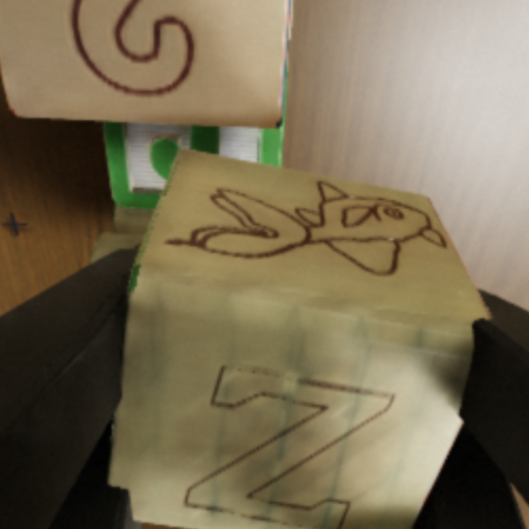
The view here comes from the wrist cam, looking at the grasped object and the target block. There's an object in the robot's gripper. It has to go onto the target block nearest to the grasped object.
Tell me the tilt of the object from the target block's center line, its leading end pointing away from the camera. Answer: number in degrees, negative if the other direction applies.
10.1
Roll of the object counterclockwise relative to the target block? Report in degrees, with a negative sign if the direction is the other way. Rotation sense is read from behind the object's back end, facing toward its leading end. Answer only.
-8.5
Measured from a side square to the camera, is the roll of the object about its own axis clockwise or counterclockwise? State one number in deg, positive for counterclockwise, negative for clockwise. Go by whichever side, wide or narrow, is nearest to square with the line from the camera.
-12.6
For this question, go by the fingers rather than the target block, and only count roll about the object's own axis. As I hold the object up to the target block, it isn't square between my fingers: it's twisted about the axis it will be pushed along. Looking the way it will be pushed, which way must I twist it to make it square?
Counterclockwise
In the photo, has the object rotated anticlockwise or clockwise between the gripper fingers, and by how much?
It has rotated 8.7° clockwise between the fingers.
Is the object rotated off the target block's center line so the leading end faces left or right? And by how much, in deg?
right, 1.0 degrees
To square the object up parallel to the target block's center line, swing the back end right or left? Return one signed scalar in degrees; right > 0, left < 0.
1.0
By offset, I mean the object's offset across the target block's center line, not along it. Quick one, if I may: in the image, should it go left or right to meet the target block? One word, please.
left
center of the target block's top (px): (193, 140)
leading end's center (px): (279, 271)
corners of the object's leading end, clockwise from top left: (180, 143), (426, 191), (360, 375), (153, 340)
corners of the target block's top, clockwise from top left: (89, 46), (290, 56), (278, 217), (111, 209)
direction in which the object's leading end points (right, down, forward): [0.02, -0.49, 0.87]
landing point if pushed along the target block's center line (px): (280, 152)
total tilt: 10.1 degrees
